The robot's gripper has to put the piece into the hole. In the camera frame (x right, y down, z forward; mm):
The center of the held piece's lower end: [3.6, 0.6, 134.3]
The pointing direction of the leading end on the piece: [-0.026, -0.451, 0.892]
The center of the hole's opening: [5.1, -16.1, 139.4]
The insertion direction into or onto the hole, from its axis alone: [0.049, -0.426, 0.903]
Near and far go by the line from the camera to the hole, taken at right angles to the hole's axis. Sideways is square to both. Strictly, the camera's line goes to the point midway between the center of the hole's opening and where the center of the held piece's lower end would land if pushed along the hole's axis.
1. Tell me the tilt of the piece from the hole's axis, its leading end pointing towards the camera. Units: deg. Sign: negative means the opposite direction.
1
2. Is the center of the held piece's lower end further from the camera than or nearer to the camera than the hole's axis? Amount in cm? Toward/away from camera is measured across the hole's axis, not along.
1.29 cm further
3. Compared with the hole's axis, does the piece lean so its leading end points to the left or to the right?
Left
